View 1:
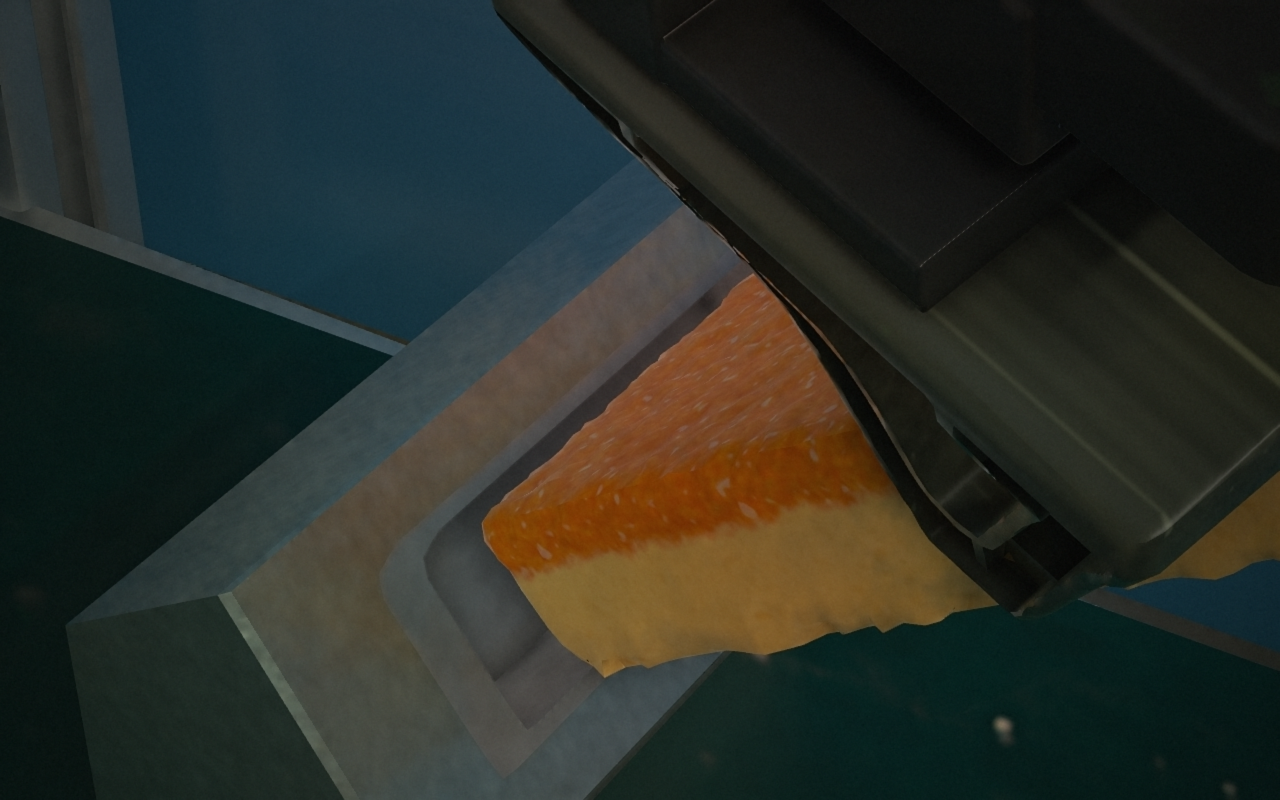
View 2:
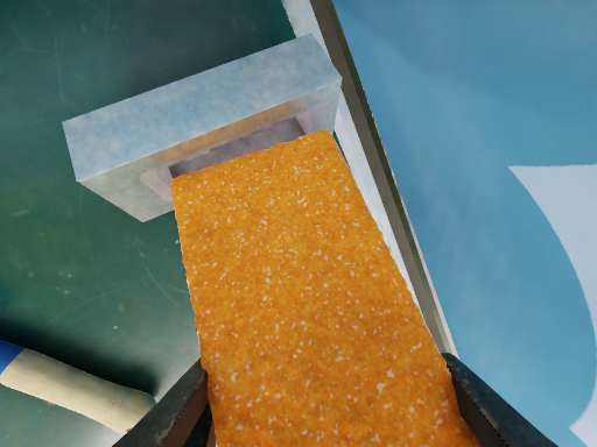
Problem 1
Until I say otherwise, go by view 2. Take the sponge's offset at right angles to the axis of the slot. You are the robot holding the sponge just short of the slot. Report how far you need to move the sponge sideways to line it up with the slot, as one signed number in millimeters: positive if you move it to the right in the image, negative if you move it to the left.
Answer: -3.2 mm

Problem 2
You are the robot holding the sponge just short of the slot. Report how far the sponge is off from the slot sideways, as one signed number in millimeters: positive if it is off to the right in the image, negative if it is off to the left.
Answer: +3.2 mm

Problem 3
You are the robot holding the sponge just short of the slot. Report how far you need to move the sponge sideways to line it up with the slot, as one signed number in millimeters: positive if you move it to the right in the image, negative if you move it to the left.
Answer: -3.2 mm

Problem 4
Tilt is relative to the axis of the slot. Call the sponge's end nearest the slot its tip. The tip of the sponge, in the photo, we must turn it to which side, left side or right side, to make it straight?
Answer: left

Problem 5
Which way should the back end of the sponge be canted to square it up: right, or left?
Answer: It should be canted right.

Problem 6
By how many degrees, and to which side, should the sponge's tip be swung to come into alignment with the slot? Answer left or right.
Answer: 6.4 degrees, left

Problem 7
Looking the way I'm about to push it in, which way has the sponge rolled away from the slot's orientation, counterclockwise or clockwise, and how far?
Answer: Counterclockwise, 1.8°.

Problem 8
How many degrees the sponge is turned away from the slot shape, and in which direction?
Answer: 1.8° counterclockwise

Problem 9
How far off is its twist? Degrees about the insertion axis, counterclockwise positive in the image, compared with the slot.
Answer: +1.8

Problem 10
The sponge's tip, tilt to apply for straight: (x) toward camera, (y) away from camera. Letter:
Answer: x

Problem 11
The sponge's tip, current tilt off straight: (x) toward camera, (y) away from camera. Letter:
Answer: y

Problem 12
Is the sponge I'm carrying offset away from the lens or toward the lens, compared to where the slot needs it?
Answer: It's offset toward the lens.

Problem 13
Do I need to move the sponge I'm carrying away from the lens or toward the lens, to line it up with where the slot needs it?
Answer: I need to move it away from the lens.

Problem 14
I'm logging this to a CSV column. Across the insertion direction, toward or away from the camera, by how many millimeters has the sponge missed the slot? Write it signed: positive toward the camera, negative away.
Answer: 2.2
